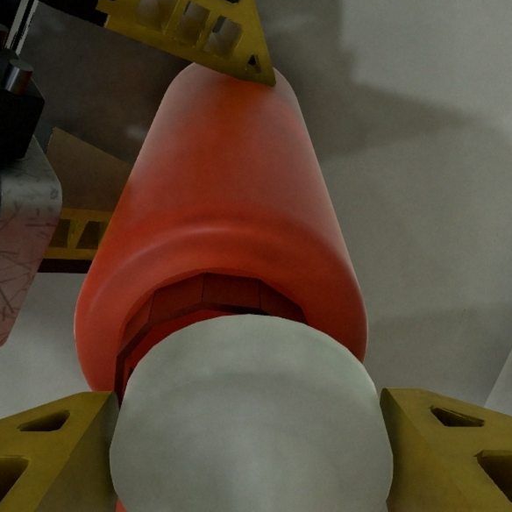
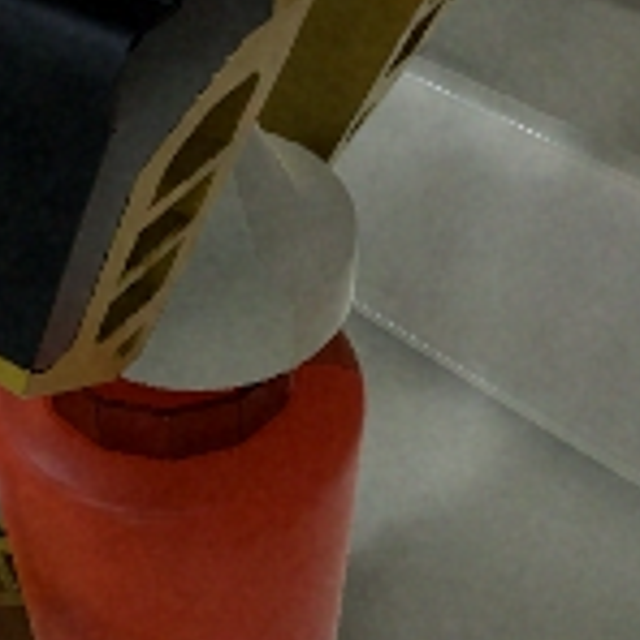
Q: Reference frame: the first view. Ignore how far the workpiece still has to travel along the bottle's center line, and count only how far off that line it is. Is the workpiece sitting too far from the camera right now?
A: Yes

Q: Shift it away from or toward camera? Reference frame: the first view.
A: Toward

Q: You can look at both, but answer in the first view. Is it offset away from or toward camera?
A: Away

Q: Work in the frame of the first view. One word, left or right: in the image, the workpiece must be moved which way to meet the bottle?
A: left

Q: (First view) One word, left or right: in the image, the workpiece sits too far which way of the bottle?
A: right

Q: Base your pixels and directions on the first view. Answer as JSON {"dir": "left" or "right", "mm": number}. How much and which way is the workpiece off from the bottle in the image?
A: {"dir": "right", "mm": 5}

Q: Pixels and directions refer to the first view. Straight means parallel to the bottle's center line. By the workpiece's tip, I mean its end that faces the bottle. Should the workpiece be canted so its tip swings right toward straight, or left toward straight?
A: Left

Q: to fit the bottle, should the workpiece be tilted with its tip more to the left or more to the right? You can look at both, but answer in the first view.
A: left
